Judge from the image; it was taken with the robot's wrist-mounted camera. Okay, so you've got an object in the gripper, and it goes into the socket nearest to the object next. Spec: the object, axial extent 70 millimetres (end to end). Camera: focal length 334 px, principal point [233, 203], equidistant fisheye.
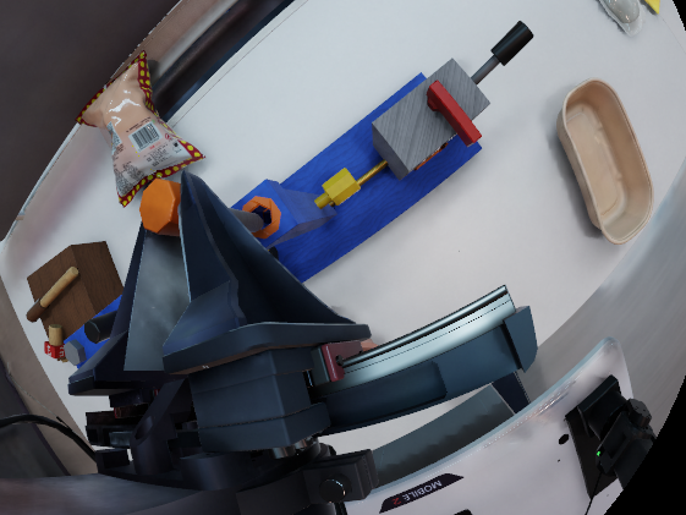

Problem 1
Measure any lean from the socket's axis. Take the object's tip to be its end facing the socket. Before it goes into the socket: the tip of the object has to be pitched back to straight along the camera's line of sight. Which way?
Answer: Away from the lens
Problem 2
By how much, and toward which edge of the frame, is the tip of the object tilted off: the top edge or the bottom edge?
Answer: 10° toward the bottom edge
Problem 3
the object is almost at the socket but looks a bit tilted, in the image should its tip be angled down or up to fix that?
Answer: its tip should be angled up.
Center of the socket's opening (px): [260, 217]
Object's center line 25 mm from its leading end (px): [229, 218]
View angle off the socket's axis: 19°
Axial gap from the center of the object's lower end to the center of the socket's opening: 3.8 mm
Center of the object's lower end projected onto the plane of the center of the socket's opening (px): [261, 223]
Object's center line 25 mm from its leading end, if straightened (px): [240, 226]
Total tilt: 16°
